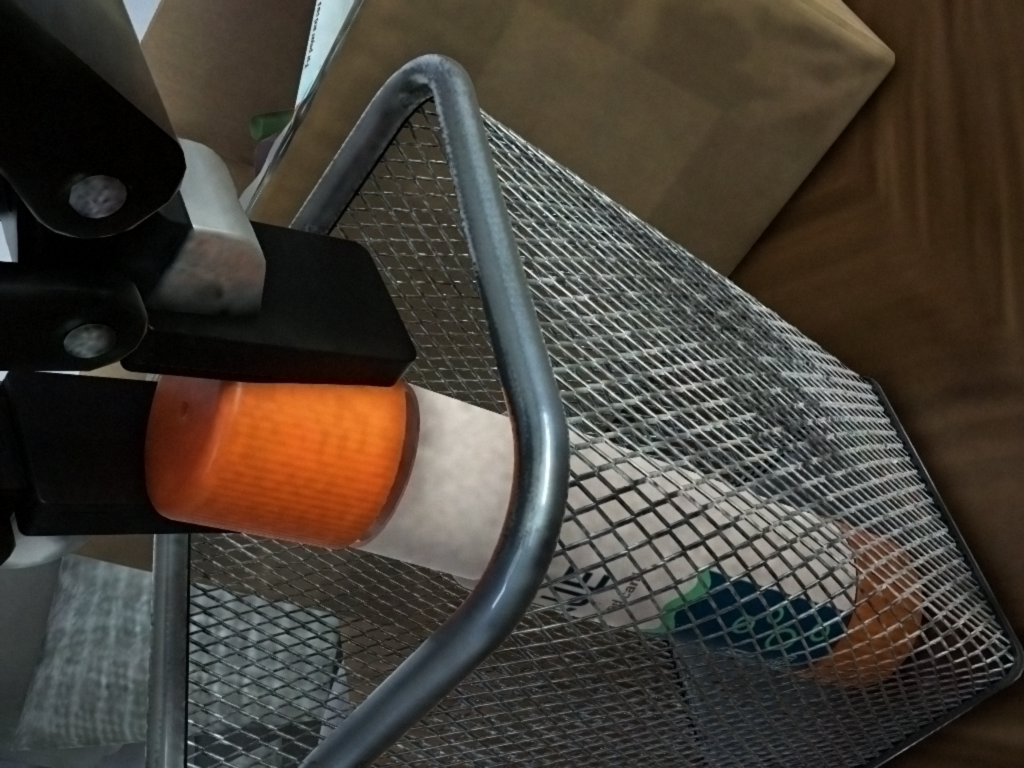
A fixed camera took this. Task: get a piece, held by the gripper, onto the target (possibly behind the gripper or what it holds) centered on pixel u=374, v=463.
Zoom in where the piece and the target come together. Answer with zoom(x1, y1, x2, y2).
zoom(30, 230, 470, 670)
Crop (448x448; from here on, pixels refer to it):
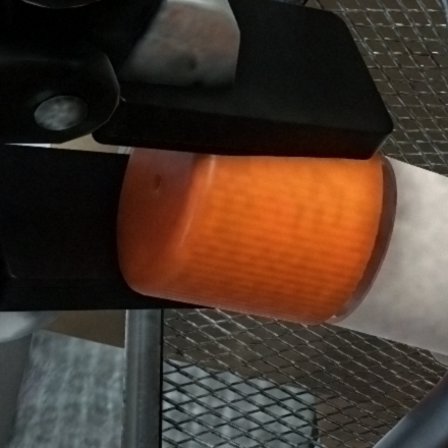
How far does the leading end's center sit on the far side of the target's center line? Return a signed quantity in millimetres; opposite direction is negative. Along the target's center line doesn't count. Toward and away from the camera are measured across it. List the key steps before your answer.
Leading end at [328, 222], target at [351, 237]
Gap along the axis ≈ 3.8 mm
Pushed straight on, it lands at [353, 229]
Its miss has a component of 0.1 px nearer to the camera
Scale that way ≈ 3.0 px/mm
Offset = 0.1 / 3.0 = 0.0 mm
Answer: 0.0
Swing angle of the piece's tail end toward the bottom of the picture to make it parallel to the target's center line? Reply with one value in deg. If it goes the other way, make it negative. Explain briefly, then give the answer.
Leading end at [328, 222]
20 mm back along its center line: [189, 190]
If it were straight, that would be at [188, 180]
The difference has a component of 9.7 px toward the bottom of the picture
At about 8.0 px/mm, that's 9.7 / 8.0 = 1.2 mm
Its tail end leans asin(1.2 / 20) = 3° that way, so its leading end points toward the top of the picture
Answer: -3
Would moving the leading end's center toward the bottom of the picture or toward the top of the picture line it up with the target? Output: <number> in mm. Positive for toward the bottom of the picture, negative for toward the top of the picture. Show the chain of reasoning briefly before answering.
Leading end at [328, 222], target at [351, 237]
Gap along the axis ≈ 3.8 mm
Pushed straight on, it lands at [353, 229]
Its miss has a component of 7.8 px toward the top of the picture
Scale that way ≈ 7.39 px/mm
Offset = 7.8 / 7.39 = 1.1 mm
Answer: 1.1
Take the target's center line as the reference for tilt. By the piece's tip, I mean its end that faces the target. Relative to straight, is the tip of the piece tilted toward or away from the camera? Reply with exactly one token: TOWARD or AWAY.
AWAY
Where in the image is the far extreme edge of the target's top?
[318, 227]
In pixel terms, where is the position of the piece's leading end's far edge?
[286, 210]
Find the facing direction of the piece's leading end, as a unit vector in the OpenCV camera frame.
[0.80, 0.23, 0.56]
